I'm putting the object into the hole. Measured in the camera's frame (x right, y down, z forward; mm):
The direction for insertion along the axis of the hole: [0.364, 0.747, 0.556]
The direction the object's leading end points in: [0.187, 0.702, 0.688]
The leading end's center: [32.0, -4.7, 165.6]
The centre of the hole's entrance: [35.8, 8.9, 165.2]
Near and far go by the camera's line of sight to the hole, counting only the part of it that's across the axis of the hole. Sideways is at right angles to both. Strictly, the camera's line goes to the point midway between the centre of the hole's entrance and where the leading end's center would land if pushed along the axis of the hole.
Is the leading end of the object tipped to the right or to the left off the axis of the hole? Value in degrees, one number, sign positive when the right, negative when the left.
-10

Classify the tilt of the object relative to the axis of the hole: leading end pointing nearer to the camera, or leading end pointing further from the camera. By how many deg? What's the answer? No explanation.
8° further

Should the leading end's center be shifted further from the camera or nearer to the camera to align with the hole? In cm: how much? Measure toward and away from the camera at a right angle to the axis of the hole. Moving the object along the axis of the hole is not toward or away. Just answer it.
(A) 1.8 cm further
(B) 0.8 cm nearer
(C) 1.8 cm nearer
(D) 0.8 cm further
B
